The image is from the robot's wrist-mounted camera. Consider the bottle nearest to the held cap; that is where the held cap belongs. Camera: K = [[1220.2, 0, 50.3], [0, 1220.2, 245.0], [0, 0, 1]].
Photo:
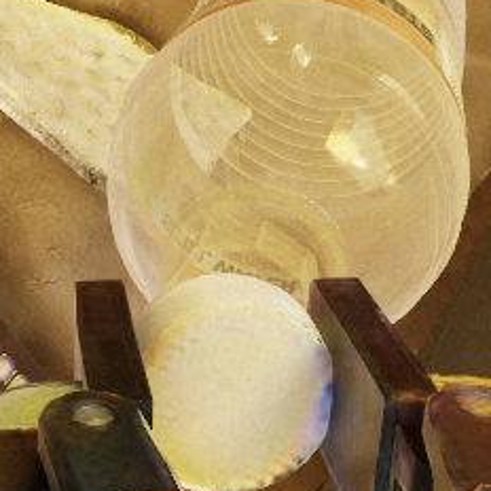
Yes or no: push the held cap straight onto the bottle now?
No. Tilt the held cap's back end 17.2° to the left and 13.0° further from the camera, pivoting on its leading end. Then push it straight on.
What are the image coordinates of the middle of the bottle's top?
[240, 308]
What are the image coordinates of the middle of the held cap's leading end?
[219, 369]
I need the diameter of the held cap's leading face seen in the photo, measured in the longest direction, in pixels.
209
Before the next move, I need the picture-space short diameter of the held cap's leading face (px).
185
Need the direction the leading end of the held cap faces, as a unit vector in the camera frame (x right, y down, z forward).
[-0.04, -0.34, 0.94]
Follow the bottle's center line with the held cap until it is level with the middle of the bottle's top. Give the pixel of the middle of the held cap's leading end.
[239, 308]
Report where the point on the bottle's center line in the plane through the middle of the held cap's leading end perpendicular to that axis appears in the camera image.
[220, 369]
